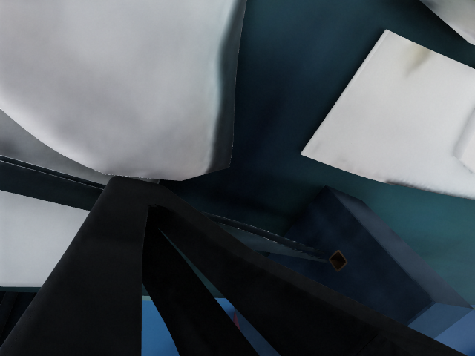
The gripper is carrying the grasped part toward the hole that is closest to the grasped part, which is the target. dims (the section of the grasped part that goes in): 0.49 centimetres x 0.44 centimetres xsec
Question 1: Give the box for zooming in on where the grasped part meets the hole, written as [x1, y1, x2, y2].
[270, 190, 370, 290]
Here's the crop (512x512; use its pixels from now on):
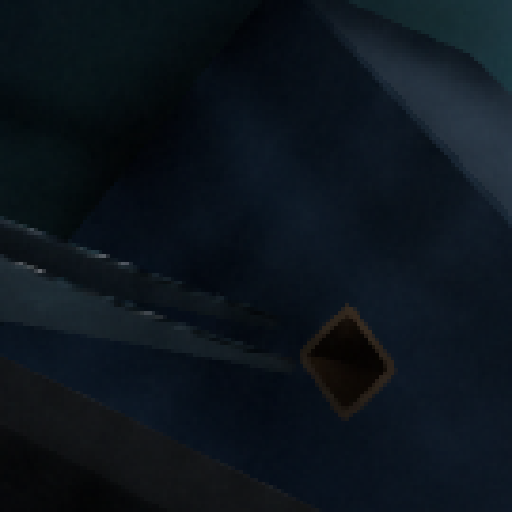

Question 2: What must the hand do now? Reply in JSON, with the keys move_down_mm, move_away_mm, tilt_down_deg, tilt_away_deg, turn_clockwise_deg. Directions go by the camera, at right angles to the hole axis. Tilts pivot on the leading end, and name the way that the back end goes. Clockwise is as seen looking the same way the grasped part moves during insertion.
{"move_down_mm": 0.2, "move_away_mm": -4.5, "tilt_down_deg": 1, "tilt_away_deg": 0, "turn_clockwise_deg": -14}

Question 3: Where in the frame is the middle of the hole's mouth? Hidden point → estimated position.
(346, 361)

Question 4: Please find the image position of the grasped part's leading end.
(282, 343)

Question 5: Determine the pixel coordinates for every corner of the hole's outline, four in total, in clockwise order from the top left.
(347, 311), (389, 368), (345, 413), (305, 356)

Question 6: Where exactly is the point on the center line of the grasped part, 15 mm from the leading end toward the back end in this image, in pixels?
(148, 308)

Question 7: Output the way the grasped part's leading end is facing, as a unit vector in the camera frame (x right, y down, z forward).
[0.82, 0.31, 0.48]

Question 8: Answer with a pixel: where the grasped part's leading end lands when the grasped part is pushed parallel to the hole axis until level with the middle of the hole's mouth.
(300, 347)
